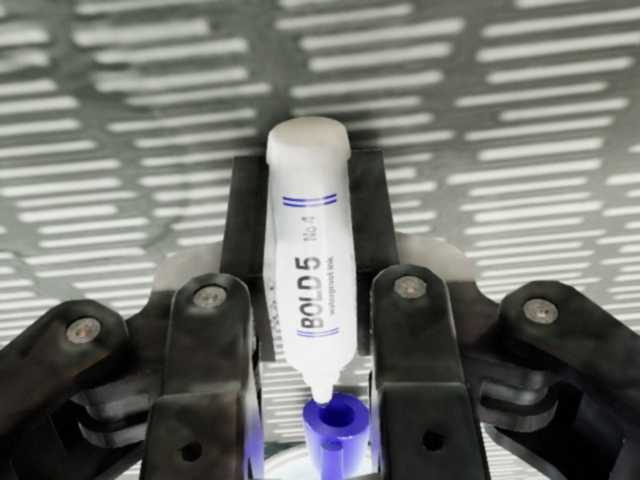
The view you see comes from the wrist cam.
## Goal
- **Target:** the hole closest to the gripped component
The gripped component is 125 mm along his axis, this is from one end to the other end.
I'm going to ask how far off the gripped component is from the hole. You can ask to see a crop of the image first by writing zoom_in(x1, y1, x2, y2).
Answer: zoom_in(270, 350, 380, 460)
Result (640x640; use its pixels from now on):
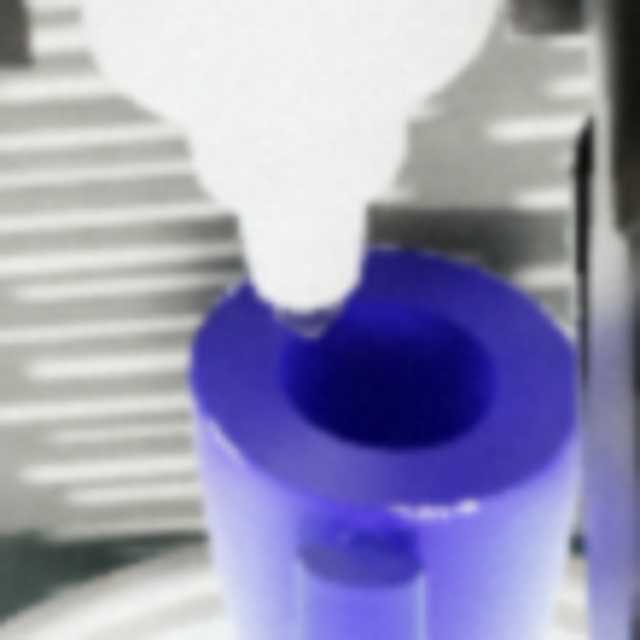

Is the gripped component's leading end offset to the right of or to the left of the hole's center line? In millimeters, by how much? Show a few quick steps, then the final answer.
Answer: Leading end at (309, 330), hole at (387, 377)
Gap along the axis ≈ 0.8 mm
Pushed straight in, it lands at (309, 336)
Its miss has a component of 77.0 px to the left
Scale that way ≈ 17.69 px/mm
Offset = 77.0 / 17.69 = 4.4 mm
Final answer: left, 4.4 mm

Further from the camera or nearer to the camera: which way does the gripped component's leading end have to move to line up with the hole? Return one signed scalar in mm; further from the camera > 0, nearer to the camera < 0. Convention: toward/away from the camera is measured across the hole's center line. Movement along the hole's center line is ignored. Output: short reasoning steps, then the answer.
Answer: Leading end at (309, 330), hole at (387, 377)
Gap along the axis ≈ 0.8 mm
Pushed straight in, it lands at (309, 336)
Its miss has a component of 41.6 px further from the camera
Scale that way ≈ 16.44 px/mm
Offset = 41.6 / 16.44 = 2.5 mm
Final answer: -2.5

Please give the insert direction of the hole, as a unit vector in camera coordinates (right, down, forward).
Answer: [0.02, 0.63, 0.78]

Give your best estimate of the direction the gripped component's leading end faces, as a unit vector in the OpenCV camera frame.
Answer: [0.03, 0.61, 0.79]

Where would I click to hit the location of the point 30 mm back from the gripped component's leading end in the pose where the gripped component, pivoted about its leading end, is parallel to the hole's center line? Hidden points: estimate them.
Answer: (300, 68)

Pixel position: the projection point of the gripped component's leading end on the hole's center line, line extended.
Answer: (387, 371)

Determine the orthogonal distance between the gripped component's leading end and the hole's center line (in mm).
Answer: 5.0 mm
